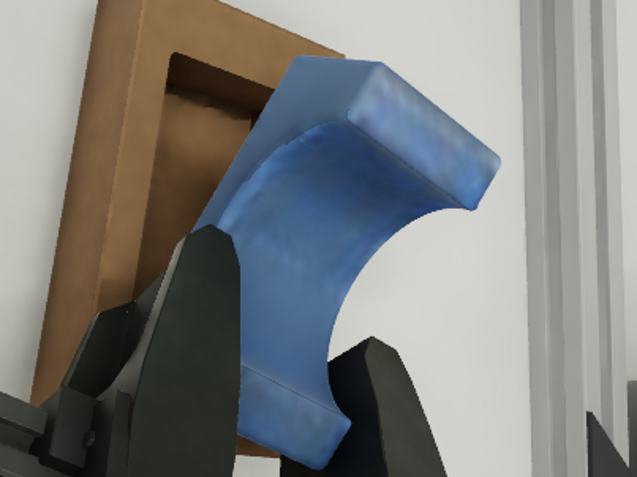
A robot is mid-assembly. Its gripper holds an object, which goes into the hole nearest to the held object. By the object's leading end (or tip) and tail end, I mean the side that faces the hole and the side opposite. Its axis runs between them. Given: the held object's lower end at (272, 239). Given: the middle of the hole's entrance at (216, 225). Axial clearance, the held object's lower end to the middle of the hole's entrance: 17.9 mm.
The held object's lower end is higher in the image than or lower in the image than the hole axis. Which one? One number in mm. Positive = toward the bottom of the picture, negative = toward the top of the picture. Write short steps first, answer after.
Leading end at (272, 239), hole at (216, 225)
Gap along the axis ≈ 17.9 mm
Pushed straight in, it lands at (219, 244)
Its miss has a component of 19.8 px toward the bottom of the picture
Scale that way ≈ 5.11 px/mm
Offset = 19.8 / 5.11 = 3.9 mm
So: 3.9
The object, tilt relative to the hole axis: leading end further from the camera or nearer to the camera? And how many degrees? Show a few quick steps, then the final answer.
Leading end at (272, 239)
20 mm back along its center line: (322, 264)
If it were straight, that would be at (342, 232)
The difference has a component of 19.2 px nearer to the camera
At about 4.73 px/mm, that's 19.2 / 4.73 = 4.1 mm
Its tail end leans asin(4.1 / 20) = 12° that way, so its leading end points further from the camera
So: 12 degrees further
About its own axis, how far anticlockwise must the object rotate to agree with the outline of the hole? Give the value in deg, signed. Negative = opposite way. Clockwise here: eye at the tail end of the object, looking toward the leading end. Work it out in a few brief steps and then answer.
Across its leading end, its midline runs from (188, 382) to (355, 97)
Matched to the hole, that would run from (225, 394) to (320, 78)
So it's rolled about 15° clockwise
So: 15
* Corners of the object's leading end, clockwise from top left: (294, 51), (411, 139), (251, 413), (118, 349)
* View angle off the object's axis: 27 degrees
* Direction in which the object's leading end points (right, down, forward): [-0.47, -0.24, 0.85]
